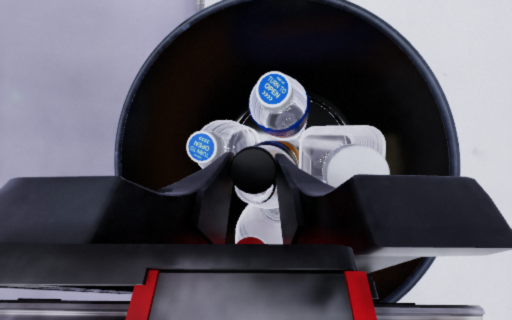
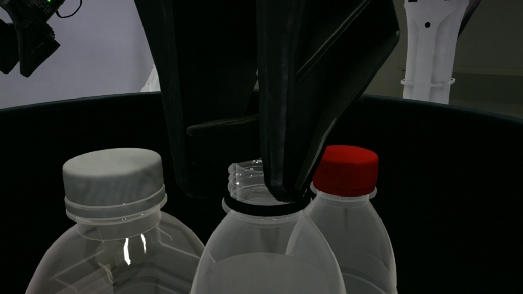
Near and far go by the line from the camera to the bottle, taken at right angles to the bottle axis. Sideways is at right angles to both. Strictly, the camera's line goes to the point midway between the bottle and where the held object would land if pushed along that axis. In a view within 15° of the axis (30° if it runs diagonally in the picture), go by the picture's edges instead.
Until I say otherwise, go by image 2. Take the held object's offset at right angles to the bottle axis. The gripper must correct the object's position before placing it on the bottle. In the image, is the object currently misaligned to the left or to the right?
To the left
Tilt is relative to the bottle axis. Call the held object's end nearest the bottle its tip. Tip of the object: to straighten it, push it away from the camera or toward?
Away
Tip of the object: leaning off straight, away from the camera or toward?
Toward
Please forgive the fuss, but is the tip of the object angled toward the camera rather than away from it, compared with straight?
Yes
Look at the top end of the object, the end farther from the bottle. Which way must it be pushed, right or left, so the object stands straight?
Right
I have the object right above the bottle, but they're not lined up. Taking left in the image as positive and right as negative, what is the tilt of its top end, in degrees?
9°
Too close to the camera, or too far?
Too close.
